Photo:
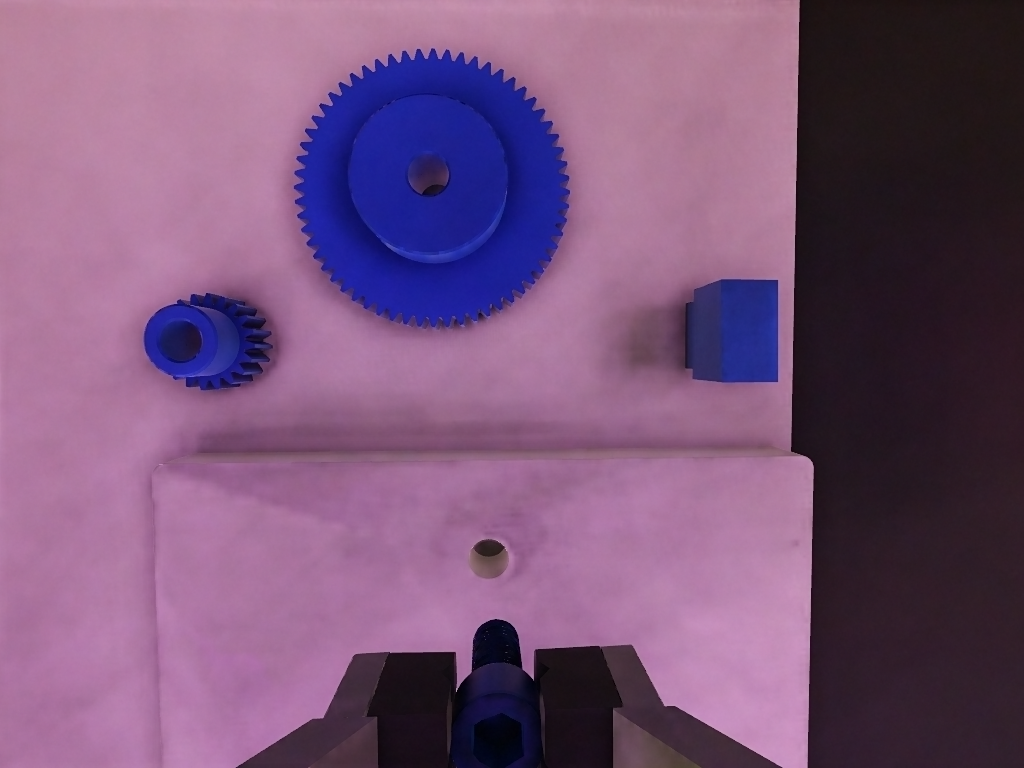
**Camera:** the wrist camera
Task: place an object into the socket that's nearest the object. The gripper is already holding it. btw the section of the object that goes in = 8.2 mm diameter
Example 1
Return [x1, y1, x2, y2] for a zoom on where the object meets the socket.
[330, 438, 660, 768]
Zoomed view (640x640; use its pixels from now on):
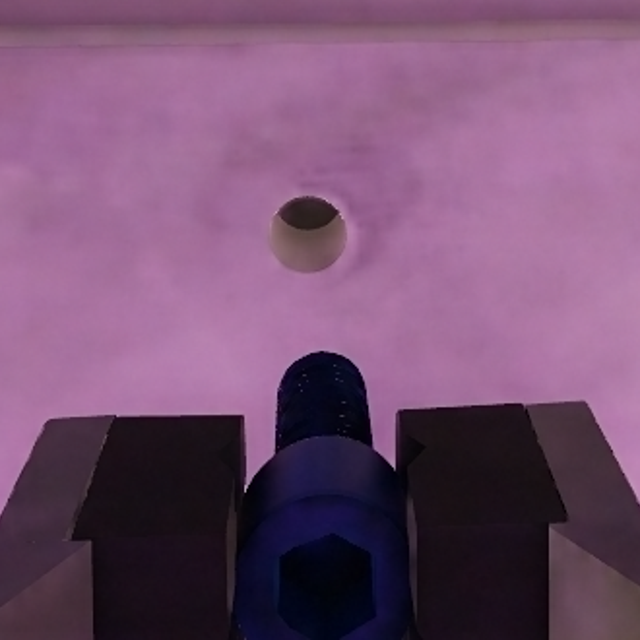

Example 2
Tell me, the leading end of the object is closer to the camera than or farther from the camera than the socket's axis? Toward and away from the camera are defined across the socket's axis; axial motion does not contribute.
Farther

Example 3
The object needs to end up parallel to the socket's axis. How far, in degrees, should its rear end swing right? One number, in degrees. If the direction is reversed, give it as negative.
0

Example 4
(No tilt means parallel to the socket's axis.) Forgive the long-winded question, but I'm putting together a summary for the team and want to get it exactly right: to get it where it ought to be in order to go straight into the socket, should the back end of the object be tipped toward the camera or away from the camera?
Away

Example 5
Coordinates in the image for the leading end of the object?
(321, 392)

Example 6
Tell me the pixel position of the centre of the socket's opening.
(307, 234)

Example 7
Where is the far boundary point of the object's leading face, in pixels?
(322, 437)

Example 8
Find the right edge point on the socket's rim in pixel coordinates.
(346, 234)

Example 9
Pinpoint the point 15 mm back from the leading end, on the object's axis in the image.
(322, 484)

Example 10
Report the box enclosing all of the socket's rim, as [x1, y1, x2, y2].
[269, 197, 345, 271]

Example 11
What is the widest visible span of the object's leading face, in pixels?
90

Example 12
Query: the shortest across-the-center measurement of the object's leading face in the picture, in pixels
87

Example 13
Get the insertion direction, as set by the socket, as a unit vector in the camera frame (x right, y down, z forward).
[-0.04, -0.05, 1.00]

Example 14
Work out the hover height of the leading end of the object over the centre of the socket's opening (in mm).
27.4

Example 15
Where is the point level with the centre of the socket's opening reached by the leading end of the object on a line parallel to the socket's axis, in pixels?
(319, 273)

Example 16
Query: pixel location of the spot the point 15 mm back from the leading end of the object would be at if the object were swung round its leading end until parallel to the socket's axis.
(323, 491)
